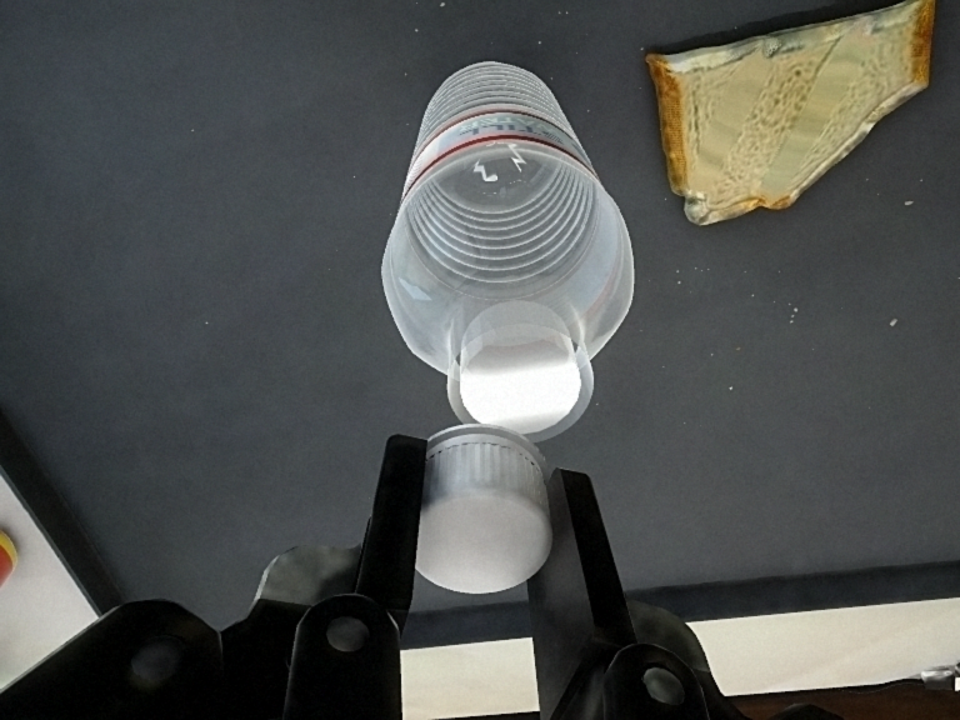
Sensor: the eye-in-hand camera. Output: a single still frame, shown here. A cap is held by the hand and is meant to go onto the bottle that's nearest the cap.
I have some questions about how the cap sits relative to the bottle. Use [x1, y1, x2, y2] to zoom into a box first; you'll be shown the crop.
[310, 320, 630, 640]
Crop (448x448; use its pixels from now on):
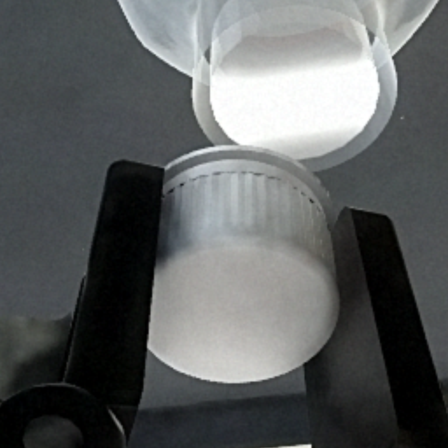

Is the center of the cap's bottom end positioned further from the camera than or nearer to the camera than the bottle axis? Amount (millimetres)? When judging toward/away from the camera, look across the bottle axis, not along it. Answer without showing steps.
further, 16.5 mm

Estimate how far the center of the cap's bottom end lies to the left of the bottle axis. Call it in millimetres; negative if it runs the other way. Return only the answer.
8.9

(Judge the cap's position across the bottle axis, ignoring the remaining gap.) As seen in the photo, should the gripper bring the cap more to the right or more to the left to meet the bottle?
It should bring it more to the right.

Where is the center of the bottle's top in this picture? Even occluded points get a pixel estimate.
(294, 95)

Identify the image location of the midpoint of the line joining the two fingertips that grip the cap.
(233, 238)

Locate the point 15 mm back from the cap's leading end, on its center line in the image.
(235, 307)

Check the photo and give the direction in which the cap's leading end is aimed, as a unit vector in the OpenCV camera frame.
[-0.01, -0.51, 0.86]

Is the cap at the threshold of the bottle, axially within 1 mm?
no

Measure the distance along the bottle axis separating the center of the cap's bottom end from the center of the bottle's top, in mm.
6.1 mm

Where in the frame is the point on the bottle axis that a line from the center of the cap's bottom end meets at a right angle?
(297, 123)

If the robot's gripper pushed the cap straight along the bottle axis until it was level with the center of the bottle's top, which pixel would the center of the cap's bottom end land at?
(234, 194)
